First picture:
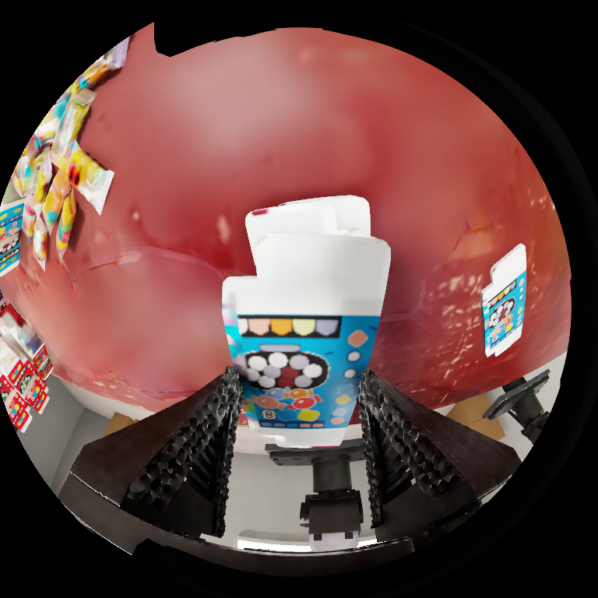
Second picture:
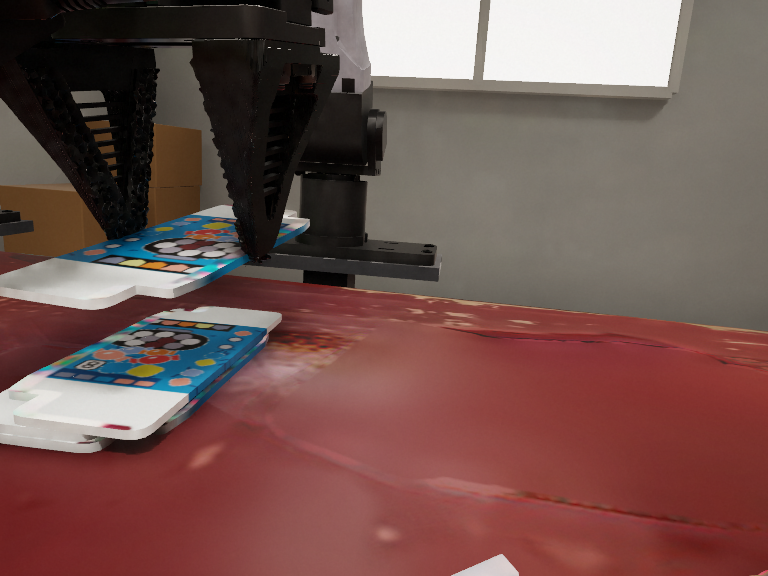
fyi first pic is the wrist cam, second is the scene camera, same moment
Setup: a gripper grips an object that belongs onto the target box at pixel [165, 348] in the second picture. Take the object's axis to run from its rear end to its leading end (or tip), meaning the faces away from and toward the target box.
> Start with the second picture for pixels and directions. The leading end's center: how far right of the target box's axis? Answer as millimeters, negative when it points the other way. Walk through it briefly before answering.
Leading end at (195, 247), target box at (165, 348)
Gap along the axis ≈ 42.7 mm
Pushed straight on, it lands at (196, 347)
Its miss has a component of 31.1 px right
Scale that way ≈ 2.56 px/mm
Offset = 31.1 / 2.56 = 12.1 mm
So: 12.1
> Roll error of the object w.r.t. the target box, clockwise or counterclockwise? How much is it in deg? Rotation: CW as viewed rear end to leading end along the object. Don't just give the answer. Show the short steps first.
Across its leading end, its midline runs from (133, 239) to (262, 254)
Matched to the target box, that would run from (125, 242) to (267, 251)
So it's rolled about 9° clockwise
So: 9 degrees clockwise
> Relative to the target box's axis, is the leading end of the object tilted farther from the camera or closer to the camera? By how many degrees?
6 degrees farther
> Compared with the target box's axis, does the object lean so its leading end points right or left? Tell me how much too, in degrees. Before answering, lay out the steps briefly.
Leading end at (195, 247)
10 mm back along its center line: (193, 222)
If it were straight, that would be at (195, 222)
The difference has a component of 2.0 px left
At about 2.66 px/mm, that's 2.0 / 2.66 = 0.8 mm
Its rear end leans asin(0.8 / 10) = 5° that way, so its leading end points right
So: 5 degrees right
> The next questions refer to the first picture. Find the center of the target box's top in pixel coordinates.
(318, 318)
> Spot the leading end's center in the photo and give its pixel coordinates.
(299, 382)
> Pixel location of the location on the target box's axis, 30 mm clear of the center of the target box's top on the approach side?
(321, 355)
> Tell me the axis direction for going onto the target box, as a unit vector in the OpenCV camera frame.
[0.01, -0.54, 0.84]
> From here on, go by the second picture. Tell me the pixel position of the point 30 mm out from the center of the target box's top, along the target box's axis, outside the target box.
(163, 277)
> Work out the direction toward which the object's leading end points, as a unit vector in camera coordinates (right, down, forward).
[-0.03, 0.94, 0.34]
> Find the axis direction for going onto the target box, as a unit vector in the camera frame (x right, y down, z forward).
[-0.06, 0.97, 0.22]
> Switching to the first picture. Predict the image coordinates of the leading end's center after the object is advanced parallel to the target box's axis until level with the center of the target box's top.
(300, 325)
